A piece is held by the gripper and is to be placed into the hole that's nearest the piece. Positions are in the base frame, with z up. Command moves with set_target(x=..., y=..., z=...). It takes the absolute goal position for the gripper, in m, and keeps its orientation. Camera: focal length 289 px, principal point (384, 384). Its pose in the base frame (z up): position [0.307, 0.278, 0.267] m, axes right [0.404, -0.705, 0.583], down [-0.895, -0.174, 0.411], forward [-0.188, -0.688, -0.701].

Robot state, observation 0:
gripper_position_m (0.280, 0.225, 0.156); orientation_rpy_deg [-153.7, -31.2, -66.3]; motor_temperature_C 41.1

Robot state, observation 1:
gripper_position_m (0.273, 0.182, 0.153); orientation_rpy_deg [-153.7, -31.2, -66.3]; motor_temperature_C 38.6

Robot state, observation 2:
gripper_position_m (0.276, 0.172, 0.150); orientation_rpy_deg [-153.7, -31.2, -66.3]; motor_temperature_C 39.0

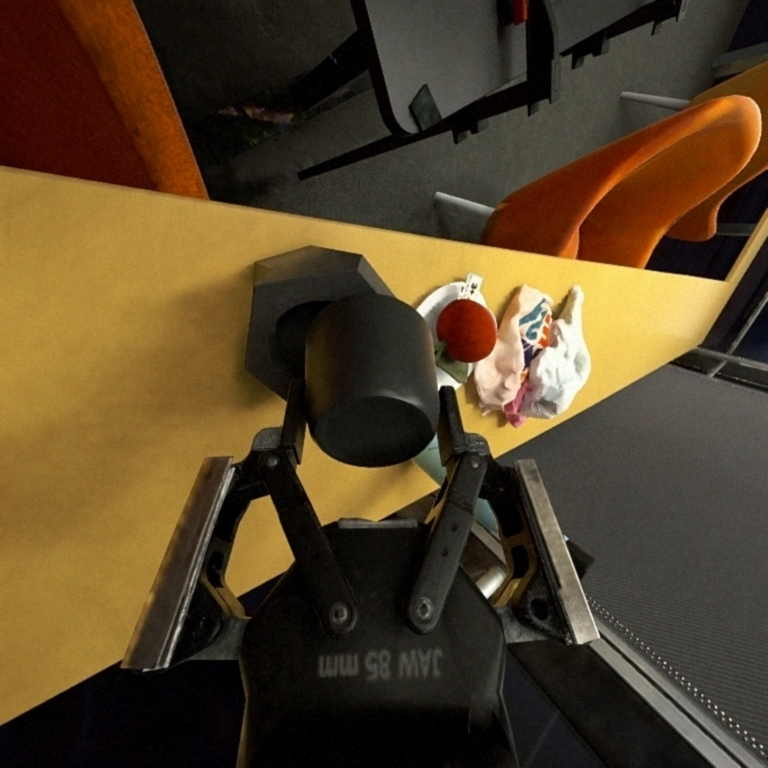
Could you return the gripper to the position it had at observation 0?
set_target(x=0.280, y=0.225, z=0.156)
